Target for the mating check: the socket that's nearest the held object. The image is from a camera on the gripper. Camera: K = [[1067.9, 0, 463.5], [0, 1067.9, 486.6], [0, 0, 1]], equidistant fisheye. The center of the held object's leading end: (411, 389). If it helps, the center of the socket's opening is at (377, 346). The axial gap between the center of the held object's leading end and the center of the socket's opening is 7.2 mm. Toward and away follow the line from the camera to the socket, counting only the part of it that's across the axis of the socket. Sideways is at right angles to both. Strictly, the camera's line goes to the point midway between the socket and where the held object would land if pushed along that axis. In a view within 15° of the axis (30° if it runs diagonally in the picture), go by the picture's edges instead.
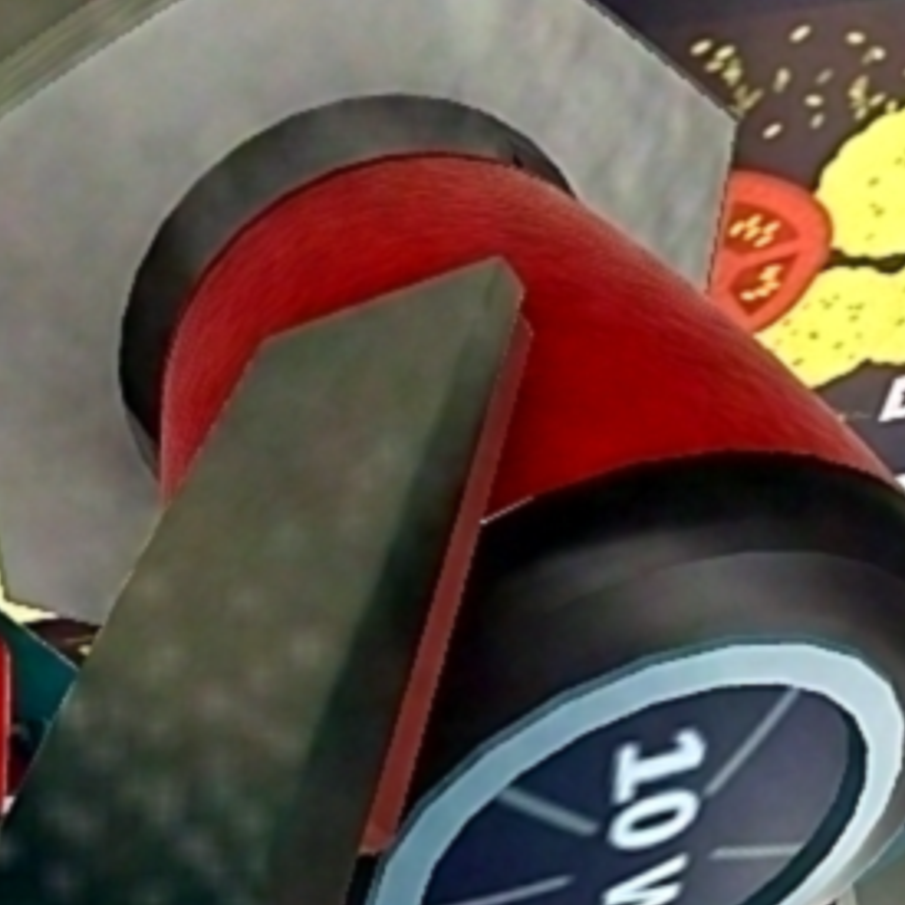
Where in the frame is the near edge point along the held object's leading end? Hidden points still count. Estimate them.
(263, 203)
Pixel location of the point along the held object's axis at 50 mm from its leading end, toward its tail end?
(516, 593)
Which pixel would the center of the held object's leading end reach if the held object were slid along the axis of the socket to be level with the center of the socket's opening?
(394, 368)
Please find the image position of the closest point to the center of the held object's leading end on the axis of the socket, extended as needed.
(394, 367)
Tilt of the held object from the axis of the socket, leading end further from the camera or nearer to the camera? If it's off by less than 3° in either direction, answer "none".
further
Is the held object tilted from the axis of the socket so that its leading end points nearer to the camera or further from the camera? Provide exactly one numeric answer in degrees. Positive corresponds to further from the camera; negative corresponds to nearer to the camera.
5
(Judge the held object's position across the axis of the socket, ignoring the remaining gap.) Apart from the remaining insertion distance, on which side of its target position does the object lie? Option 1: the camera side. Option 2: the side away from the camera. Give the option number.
2
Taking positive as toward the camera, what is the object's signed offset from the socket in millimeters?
-5.1 mm
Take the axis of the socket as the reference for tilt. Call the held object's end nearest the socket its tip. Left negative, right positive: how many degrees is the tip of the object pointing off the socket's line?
6°
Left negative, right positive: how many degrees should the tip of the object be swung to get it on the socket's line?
-6°
